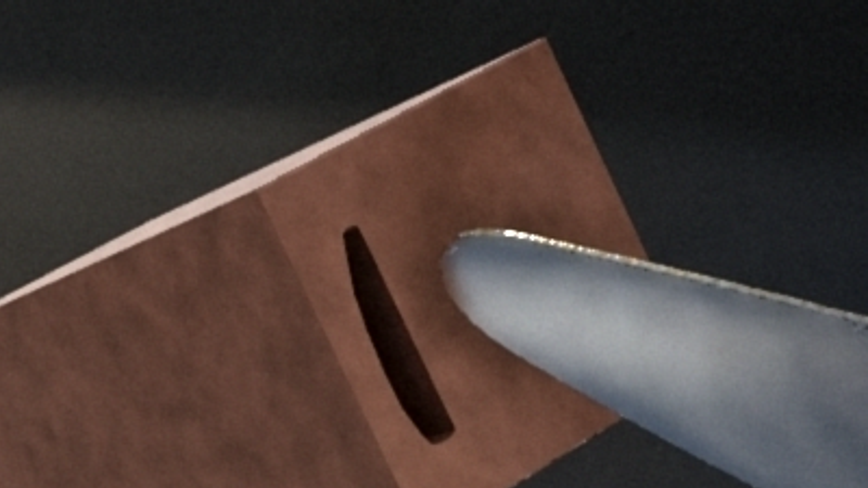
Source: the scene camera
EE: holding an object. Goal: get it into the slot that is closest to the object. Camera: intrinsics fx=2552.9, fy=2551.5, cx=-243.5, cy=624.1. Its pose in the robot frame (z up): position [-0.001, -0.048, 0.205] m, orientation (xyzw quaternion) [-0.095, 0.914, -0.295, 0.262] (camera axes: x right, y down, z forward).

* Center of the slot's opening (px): [390, 338]
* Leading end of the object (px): [441, 262]
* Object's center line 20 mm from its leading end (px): [642, 347]
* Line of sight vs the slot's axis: 39°
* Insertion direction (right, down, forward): [-0.40, 0.11, 0.91]
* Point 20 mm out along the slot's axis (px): [565, 279]
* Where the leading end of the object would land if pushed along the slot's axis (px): [380, 284]
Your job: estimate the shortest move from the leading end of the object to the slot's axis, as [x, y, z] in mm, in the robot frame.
[-0.8, 3.3, -2.7]
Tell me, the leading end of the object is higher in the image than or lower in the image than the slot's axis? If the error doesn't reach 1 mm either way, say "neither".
Higher
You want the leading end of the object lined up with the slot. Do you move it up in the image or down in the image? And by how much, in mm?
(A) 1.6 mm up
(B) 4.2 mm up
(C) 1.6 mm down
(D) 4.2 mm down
D
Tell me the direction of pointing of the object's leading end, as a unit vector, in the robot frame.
[0.84, -0.54, -0.08]
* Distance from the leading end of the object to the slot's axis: 4.3 mm
